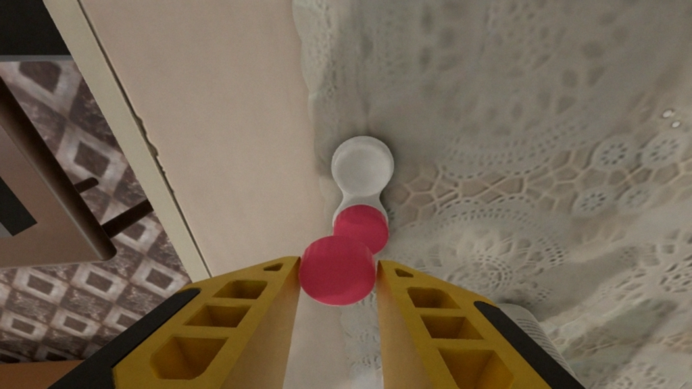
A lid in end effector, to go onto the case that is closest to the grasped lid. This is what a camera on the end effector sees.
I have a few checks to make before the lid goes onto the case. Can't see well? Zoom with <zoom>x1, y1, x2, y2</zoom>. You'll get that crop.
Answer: <zoom>260, 120, 520, 380</zoom>
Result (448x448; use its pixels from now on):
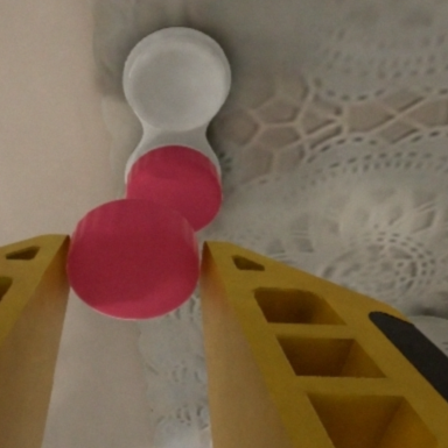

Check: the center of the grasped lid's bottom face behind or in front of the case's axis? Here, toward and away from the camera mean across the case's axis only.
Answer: behind
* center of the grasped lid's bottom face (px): (134, 248)
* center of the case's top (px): (177, 89)
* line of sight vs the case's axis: 24 degrees
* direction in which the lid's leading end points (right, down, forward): [0.02, -0.47, 0.88]
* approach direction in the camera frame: [0.01, -0.47, 0.88]
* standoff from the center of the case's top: 34.7 mm
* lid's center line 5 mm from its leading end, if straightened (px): (133, 265)
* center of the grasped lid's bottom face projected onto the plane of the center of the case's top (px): (139, 164)
